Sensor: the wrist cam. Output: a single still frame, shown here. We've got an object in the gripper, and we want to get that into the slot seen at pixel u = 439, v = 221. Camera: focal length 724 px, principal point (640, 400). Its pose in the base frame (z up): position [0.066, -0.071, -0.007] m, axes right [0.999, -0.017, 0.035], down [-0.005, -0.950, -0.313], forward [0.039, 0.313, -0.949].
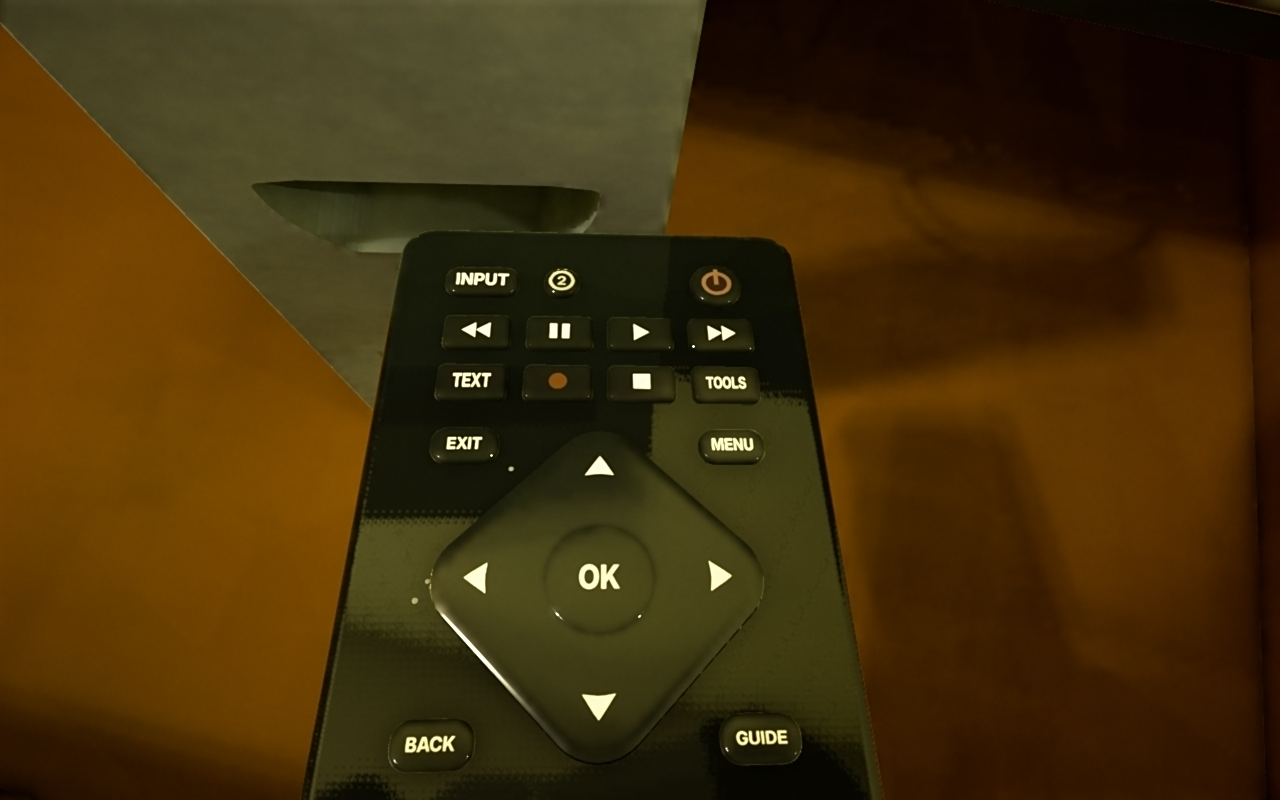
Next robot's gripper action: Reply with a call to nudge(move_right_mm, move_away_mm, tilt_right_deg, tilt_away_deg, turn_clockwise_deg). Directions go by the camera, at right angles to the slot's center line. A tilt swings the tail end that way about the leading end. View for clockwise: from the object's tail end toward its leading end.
nudge(-26.3, 16.1, 2, 12, 0)
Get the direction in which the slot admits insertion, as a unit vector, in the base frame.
[0.00, 1.00, 0.00]
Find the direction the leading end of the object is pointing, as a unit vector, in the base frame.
[0.00, 0.98, -0.22]
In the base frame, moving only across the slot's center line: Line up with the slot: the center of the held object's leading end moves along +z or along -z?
-z
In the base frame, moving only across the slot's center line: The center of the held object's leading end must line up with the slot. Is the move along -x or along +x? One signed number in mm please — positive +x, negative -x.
-28
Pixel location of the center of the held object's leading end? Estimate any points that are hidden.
(599, 274)
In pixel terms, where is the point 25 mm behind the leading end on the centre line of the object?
(599, 415)
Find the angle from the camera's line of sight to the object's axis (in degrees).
49
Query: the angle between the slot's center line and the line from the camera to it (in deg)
59
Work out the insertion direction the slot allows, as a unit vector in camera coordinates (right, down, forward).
[-0.02, -0.95, 0.31]
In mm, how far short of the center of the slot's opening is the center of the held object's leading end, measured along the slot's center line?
17 mm
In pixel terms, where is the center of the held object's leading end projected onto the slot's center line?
(432, 308)
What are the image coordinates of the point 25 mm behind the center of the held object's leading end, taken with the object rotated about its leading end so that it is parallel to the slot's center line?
(599, 430)
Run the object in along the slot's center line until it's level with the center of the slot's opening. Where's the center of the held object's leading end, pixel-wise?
(599, 181)
